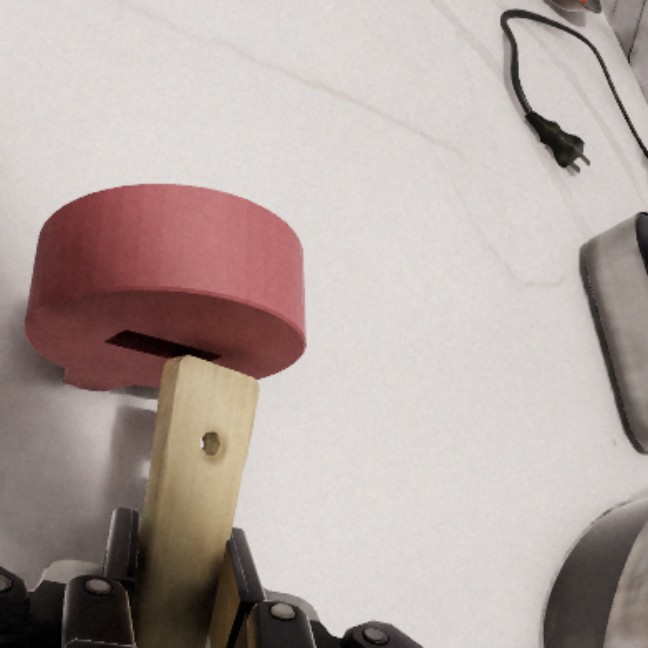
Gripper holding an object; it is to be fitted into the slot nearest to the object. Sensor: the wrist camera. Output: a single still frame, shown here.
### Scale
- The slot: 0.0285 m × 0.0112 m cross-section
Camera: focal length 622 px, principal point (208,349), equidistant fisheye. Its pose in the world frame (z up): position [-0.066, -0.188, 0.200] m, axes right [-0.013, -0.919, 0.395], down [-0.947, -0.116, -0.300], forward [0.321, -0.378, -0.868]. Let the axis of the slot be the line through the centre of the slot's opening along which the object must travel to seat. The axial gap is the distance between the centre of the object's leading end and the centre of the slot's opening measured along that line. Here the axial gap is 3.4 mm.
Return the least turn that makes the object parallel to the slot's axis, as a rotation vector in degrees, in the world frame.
[0, 6, 5]
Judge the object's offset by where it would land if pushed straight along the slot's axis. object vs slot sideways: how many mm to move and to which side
12.5 mm, left
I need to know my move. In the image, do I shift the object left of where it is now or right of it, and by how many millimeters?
Left of it, 12.5 mm
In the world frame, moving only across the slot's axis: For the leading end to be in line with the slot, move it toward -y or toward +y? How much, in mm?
12.4 mm +y
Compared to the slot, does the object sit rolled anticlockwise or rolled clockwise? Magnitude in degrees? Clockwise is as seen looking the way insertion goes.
0 degrees
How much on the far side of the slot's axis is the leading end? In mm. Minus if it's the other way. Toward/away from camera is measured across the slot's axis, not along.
+2.1
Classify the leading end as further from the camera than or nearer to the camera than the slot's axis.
Further
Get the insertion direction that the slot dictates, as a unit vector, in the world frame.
[1.00, -0.05, 0.00]
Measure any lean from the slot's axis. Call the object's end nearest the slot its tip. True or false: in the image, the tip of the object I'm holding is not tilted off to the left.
True
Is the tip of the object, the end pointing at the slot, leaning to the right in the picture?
Yes
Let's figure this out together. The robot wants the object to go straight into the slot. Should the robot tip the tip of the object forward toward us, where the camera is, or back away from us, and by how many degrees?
Back away from us, 4 degrees.
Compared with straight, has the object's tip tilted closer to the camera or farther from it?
Closer to the camera.
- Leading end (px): (214,367)
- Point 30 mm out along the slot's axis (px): (158,470)
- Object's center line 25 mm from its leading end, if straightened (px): (211,467)
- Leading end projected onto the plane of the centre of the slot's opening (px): (214,354)
